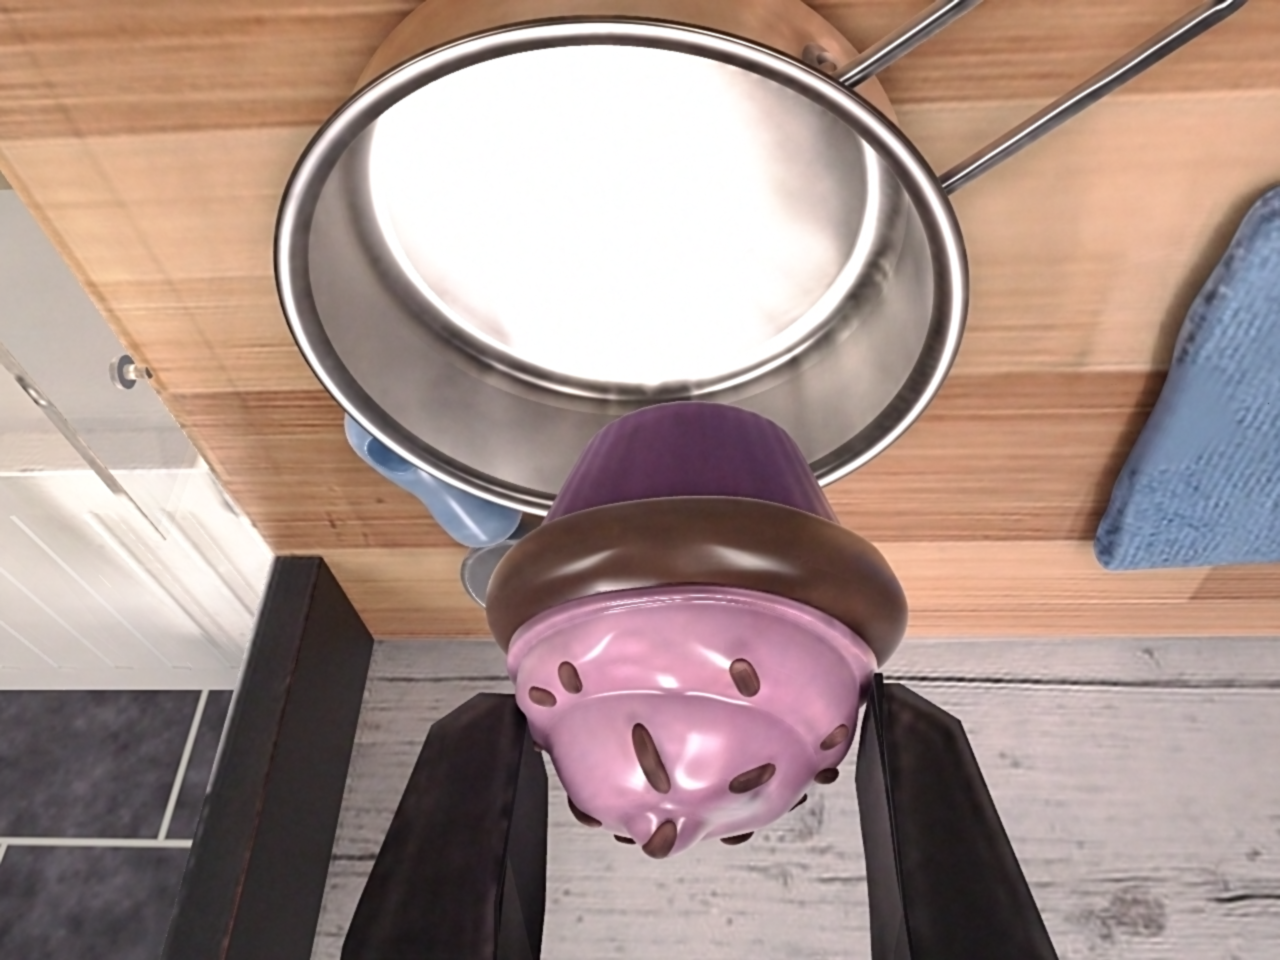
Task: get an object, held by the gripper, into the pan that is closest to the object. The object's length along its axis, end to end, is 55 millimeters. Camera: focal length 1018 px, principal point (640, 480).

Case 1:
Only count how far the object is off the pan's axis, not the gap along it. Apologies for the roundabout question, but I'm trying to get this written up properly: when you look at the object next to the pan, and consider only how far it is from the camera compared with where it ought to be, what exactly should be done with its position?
Move it closer to the camera
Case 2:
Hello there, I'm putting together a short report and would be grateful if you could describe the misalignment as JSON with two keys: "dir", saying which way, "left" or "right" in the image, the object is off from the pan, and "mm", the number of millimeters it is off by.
{"dir": "right", "mm": 11.6}
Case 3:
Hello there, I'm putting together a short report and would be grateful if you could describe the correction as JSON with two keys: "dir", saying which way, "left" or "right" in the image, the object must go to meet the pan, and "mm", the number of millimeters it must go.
{"dir": "left", "mm": 11.6}
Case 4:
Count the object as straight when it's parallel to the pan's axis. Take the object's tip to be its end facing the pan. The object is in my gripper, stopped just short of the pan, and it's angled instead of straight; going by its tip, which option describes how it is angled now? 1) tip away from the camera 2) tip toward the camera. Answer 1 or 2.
2
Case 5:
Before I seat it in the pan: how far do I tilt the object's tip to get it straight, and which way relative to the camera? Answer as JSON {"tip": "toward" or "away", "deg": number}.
{"tip": "away", "deg": 3}
